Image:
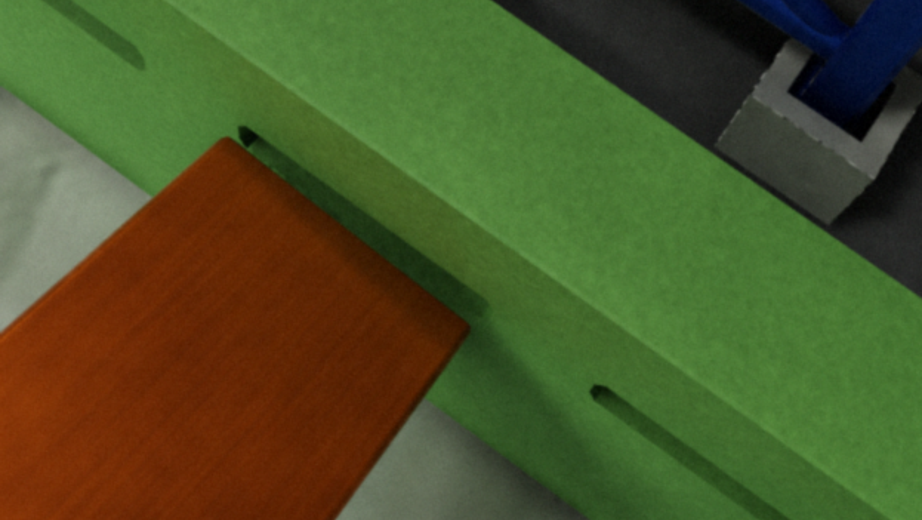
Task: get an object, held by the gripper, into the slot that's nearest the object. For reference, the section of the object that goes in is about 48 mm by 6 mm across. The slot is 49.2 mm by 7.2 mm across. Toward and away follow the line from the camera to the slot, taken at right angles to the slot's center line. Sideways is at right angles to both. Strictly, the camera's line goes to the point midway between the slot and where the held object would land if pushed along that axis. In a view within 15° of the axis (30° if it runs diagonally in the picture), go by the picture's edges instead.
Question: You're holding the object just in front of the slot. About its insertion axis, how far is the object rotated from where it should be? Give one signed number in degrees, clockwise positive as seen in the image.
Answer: +8°
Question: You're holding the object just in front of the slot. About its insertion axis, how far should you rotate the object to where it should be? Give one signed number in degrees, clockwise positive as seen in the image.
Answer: -8°
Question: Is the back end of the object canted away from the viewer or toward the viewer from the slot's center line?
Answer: Toward
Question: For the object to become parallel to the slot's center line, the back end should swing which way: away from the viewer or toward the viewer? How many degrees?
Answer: Away, 14°
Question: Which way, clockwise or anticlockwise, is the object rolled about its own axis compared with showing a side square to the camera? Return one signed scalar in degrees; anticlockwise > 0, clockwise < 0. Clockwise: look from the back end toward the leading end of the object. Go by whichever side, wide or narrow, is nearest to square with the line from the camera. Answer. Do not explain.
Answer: 6
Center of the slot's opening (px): (363, 222)
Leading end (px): (348, 235)
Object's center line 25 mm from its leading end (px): (247, 346)
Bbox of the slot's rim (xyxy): [239, 126, 493, 318]
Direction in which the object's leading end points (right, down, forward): [0.43, -0.59, 0.68]
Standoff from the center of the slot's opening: 3.4 mm
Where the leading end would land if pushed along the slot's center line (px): (361, 220)
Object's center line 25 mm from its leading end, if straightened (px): (237, 358)
